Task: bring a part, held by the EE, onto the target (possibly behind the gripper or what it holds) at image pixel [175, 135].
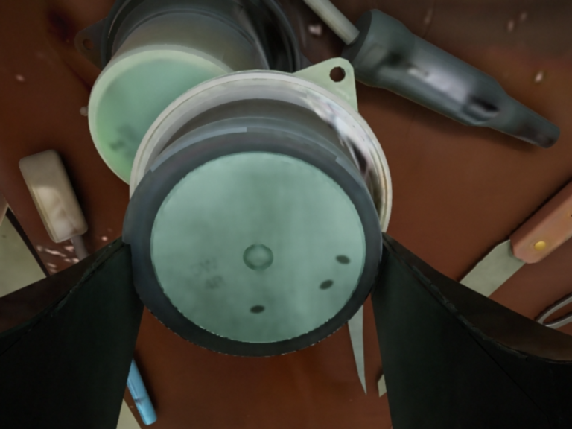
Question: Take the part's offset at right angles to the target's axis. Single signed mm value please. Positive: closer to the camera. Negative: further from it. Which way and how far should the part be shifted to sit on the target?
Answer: 1.8
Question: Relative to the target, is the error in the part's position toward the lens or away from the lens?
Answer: Away from the lens
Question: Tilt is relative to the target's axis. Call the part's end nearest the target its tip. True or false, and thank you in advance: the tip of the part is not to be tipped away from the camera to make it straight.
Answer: True
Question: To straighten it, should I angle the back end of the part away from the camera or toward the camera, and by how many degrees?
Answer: Away from the camera, 13 degrees
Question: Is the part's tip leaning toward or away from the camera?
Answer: It's leaning away from the camera.
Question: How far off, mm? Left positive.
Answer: -30.2 mm
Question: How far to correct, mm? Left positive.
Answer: 30.2 mm
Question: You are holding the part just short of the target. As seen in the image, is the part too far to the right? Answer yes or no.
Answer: Yes
